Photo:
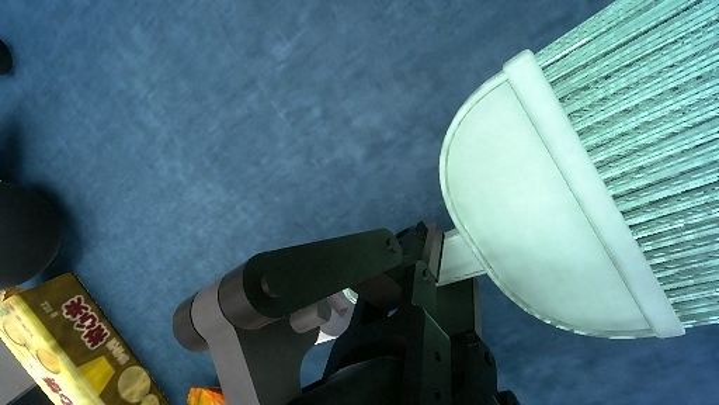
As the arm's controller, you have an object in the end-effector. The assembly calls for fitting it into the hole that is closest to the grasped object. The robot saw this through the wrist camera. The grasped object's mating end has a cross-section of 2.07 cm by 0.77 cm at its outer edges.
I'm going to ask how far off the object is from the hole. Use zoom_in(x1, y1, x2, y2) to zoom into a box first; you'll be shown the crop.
zoom_in(260, 210, 410, 360)
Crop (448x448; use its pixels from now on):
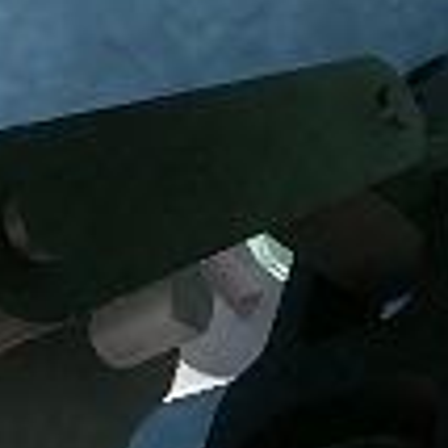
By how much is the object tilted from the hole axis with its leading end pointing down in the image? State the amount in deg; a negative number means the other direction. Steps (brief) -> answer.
Leading end at x=263, y=247
10 mm back along its center line: x=302, y=234
If it were straight, that would be at x=297, y=233
The difference has a component of 3.0 px down in the image
At about 5.62 px/mm, that's 3.0 / 5.62 = 0.5 mm
Its back end leans asin(0.5 / 10) = 3° that way, so its leading end points up in the image
Final answer: -3
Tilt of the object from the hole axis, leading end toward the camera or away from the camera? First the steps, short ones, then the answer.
Leading end at x=263, y=247
10 mm back along its center line: x=302, y=234
If it were straight, that would be at x=297, y=233
The difference has a component of 4.7 px away from the camera
At about 3.97 px/mm, that's 4.7 / 3.97 = 1.2 mm
Its back end leans asin(1.2 / 10) = 7° that way, so its leading end points toward the camera
Final answer: toward
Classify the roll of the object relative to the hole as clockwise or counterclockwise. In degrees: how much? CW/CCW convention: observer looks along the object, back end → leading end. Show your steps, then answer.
Across its leading end, its midline runs from x=247, y=226 to x=280, y=268
Matched to the hole, that would run from x=247, y=226 to x=280, y=268
So it's rolled about 0°
Final answer: 0°
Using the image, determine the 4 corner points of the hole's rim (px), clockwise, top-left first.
x=194, y=213, x=265, y=290, x=245, y=324, x=170, y=244
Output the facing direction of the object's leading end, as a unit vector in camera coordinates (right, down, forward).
[-0.73, 0.40, 0.55]
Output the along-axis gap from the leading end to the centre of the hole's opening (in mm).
14.9
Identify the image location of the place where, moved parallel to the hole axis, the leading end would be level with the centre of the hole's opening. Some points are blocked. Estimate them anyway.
x=218, y=267
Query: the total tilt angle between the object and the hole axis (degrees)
8
